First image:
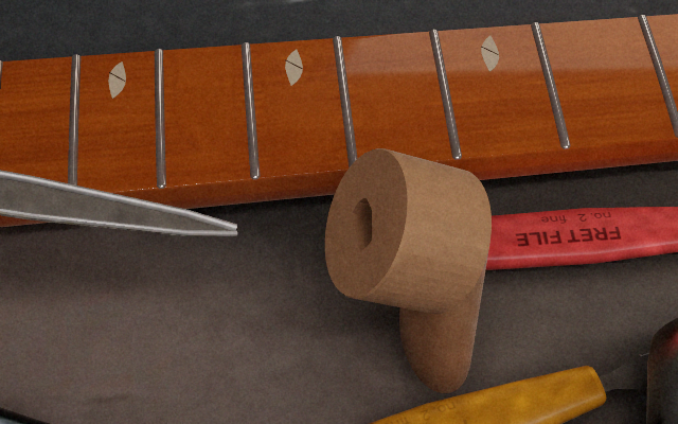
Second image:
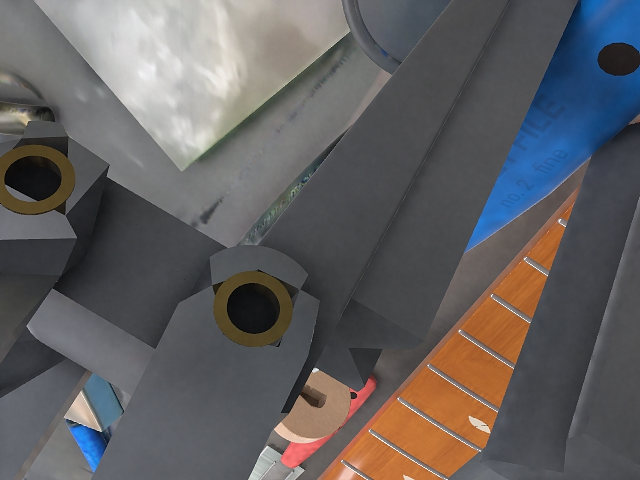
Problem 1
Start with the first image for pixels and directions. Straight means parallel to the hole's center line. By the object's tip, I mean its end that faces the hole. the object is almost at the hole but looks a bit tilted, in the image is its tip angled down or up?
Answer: its tip is angled up.

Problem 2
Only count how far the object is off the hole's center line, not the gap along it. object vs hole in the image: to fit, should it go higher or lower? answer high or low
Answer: high

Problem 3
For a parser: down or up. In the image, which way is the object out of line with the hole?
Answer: down

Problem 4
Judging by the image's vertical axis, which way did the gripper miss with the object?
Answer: Down

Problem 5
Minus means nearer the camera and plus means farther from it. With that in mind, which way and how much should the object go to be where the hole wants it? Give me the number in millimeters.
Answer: +4.0 mm

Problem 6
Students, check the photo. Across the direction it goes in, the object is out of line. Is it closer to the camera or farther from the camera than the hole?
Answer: Closer

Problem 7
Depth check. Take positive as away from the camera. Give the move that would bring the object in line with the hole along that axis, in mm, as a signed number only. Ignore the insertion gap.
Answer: +4.0

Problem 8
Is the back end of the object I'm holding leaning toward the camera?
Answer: No.
